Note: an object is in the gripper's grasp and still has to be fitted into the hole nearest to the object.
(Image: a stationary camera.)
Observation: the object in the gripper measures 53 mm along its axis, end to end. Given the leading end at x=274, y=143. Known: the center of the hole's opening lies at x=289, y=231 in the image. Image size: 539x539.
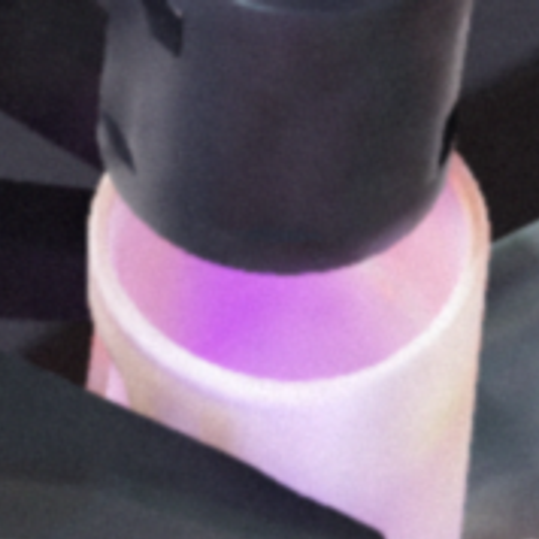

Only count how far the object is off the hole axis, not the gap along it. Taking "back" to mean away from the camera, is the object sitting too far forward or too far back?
too far back

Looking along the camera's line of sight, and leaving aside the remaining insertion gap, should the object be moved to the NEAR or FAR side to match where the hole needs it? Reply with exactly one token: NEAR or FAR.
NEAR

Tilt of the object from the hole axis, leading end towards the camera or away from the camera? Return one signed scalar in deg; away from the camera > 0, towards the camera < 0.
-3

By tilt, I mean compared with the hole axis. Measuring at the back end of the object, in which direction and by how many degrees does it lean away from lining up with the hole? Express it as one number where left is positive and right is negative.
-2°

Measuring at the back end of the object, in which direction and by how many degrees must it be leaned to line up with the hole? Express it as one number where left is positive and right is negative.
+2°

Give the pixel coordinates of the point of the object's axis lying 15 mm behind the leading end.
x=289, y=17

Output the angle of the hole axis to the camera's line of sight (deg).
36°

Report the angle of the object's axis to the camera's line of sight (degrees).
40°

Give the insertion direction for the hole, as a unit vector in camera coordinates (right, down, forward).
[-0.04, 0.54, 0.84]

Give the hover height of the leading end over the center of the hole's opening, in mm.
8.4 mm

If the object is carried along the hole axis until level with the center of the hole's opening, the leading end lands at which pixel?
x=271, y=207

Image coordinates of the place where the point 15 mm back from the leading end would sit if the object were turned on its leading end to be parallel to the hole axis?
x=281, y=24
